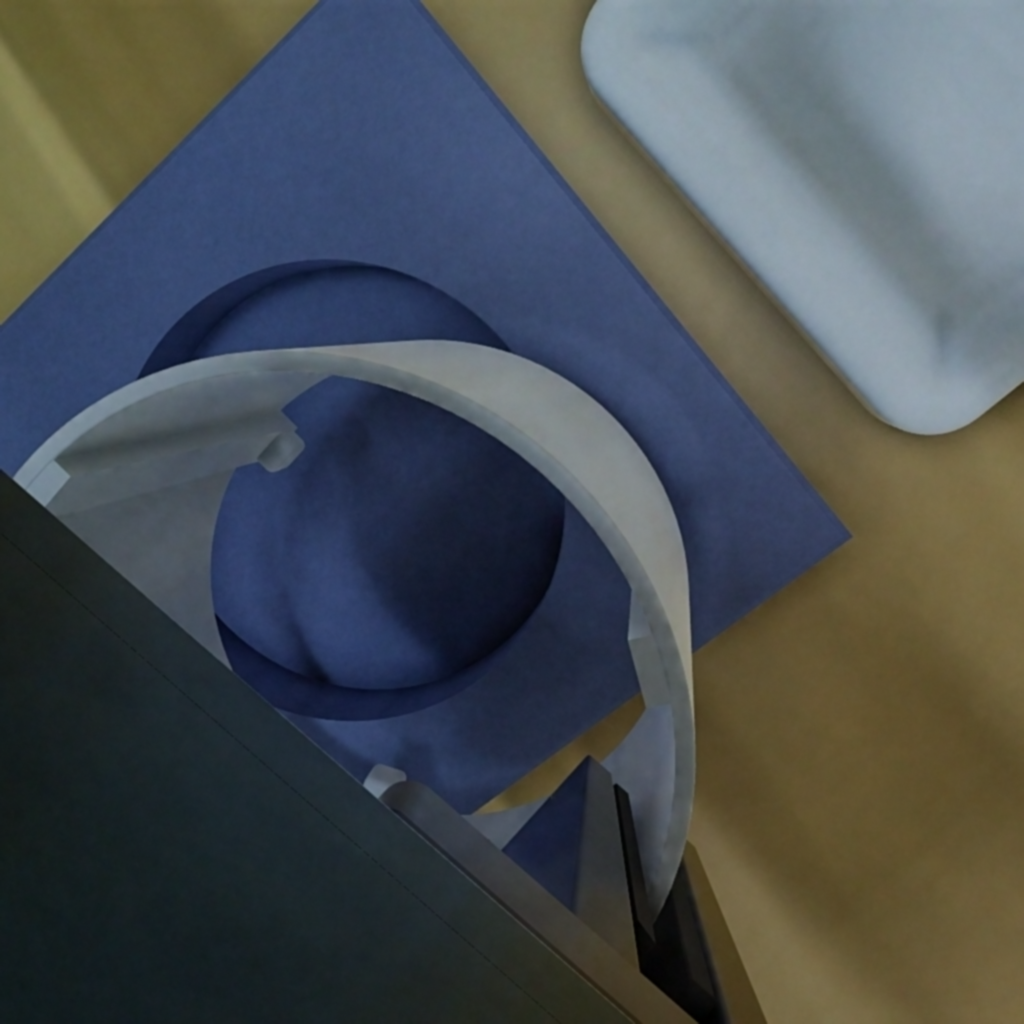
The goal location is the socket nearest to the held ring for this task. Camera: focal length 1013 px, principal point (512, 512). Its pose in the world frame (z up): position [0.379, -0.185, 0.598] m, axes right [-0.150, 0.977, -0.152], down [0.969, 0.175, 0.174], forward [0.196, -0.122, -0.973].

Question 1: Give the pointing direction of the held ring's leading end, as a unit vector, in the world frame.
[-0.01, 0.01, -1.00]
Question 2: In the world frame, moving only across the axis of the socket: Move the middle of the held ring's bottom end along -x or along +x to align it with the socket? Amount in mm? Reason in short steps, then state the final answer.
Move right ≈ -22.4 mm, along [-0.15, 0.99, 0.00]
Move down in the image ≈ -12.7 mm, along [0.99, 0.15, 0.00]
x: -22.4 × -0.15 + -12.7 × 0.99 = -9.2 mm
=> 9.2 mm -x
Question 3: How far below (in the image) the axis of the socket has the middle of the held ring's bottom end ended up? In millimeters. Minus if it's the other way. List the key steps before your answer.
Leading end at (434, 593), socket at (332, 499)
Gap along the axis ≈ 15.3 mm
Pushed straight in, it lands at (454, 572)
Its miss has a component of 69.0 px down in the image
Scale that way ≈ 5.44 px/mm
Offset = 69.0 / 5.44 = 12.7 mm
=> 12.7
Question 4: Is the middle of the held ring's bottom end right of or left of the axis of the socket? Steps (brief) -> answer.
Leading end at (434, 593), socket at (332, 499)
Gap along the axis ≈ 15.3 mm
Pushed straight in, it lands at (454, 572)
Its miss has a component of 120.5 px right
Scale that way ≈ 5.38 px/mm
Offset = 120.5 / 5.38 = 22.4 mm
=> right
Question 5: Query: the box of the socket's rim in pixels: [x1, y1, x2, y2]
[114, 260, 563, 720]
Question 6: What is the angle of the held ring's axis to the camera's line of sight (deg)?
20
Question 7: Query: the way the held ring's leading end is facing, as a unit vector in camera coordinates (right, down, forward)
[0.16, -0.18, 0.97]
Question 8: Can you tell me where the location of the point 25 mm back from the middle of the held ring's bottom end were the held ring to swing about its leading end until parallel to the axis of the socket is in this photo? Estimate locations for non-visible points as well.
(394, 638)
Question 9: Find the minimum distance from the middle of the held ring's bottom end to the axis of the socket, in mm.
25.7
